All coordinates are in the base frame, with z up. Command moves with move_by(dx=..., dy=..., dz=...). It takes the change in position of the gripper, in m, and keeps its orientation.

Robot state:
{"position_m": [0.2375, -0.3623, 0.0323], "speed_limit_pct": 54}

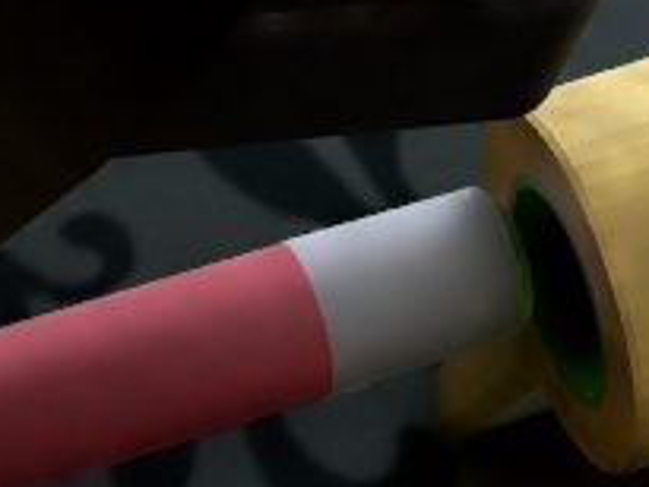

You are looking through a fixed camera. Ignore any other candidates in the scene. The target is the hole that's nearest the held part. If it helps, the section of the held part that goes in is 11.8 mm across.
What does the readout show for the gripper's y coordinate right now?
-0.3623 m

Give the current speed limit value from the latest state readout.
54%
